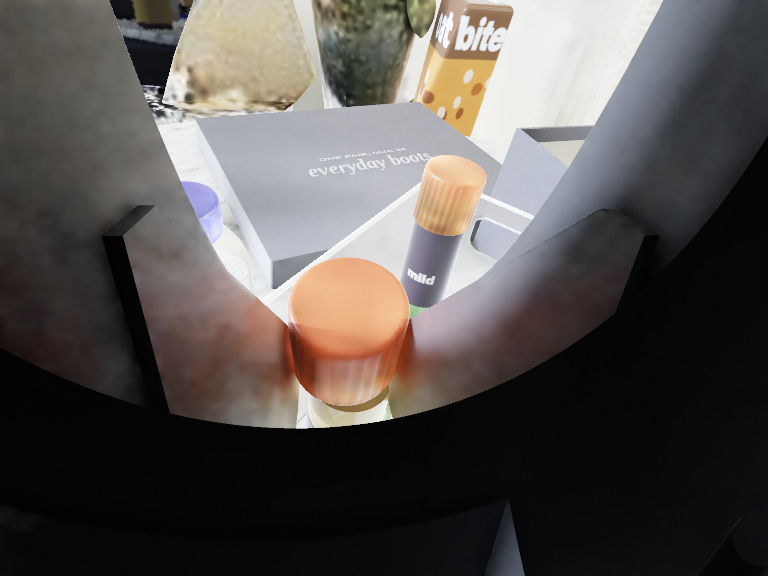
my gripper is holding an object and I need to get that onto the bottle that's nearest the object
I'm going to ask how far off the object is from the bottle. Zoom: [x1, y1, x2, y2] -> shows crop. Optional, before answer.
[210, 240, 450, 480]
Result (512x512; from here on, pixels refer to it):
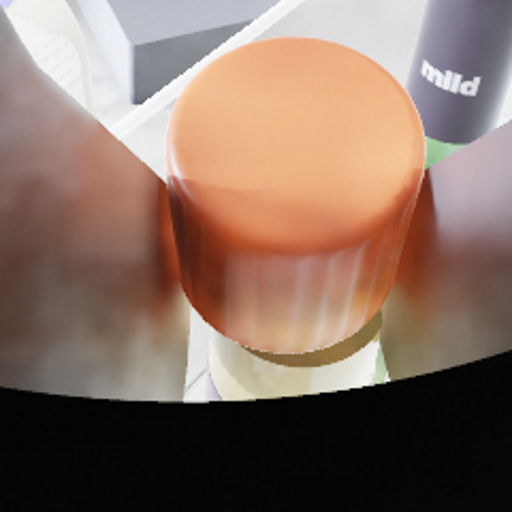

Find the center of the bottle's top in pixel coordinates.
[302, 289]

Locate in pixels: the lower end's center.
[288, 247]

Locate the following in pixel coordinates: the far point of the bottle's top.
[310, 220]

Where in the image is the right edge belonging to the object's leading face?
[398, 260]

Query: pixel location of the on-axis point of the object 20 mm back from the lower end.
[298, 142]

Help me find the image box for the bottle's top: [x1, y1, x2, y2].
[214, 220, 389, 367]

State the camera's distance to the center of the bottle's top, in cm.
11.2 cm

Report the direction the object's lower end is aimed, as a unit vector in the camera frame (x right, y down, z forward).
[-0.11, 0.59, 0.80]

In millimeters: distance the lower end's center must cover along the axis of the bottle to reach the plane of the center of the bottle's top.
11 mm

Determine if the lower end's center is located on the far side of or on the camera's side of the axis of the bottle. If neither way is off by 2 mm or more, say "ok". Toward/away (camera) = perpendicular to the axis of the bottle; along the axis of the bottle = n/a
camera's side

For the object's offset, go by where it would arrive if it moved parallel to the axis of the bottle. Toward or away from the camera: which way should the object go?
Away from the camera

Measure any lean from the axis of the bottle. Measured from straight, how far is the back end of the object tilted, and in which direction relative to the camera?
10°, toward the camera

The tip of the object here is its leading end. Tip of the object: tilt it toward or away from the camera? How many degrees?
Toward, 10°
